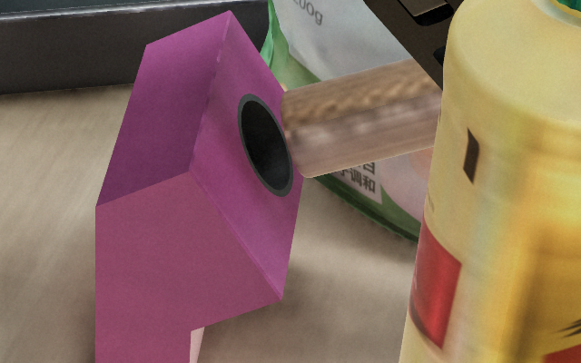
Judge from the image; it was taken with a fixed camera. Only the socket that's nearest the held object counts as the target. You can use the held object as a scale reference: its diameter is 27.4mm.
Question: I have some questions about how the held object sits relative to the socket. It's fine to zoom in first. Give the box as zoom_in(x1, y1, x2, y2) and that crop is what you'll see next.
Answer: zoom_in(190, 0, 440, 250)
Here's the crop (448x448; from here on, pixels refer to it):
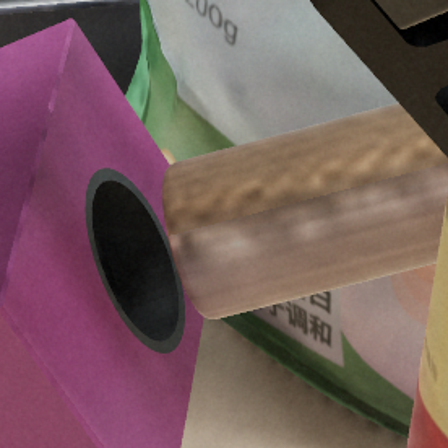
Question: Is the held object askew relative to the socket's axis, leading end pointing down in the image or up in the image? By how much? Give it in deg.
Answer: up, 6.0°
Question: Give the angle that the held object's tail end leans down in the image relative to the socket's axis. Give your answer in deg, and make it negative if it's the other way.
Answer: +6.0
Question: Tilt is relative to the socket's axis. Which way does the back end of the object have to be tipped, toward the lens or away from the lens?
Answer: Toward the lens
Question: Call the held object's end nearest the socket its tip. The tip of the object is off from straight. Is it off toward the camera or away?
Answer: toward
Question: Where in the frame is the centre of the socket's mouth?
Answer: (136, 260)
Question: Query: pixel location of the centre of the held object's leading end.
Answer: (187, 242)
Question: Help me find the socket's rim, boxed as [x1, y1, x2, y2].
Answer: [91, 180, 178, 341]
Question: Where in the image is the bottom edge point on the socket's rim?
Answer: (166, 340)
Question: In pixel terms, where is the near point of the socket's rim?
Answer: (104, 272)
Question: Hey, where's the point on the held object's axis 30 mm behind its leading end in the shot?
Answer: (355, 199)
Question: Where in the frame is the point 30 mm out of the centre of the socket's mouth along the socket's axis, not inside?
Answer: (290, 201)
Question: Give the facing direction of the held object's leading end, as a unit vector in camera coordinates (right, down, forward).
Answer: [-0.94, 0.24, 0.25]
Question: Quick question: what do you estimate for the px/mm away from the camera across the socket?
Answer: 2.3
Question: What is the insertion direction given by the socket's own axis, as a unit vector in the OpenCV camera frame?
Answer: [-0.86, 0.32, 0.39]
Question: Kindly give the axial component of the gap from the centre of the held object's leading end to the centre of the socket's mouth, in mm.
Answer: 9.8 mm
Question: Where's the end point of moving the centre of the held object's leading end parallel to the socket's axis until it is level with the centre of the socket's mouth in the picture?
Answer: (137, 261)
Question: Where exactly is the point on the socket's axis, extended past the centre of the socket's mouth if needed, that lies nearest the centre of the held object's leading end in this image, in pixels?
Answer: (185, 241)
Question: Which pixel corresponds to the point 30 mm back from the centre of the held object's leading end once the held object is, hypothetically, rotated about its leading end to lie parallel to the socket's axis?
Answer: (343, 183)
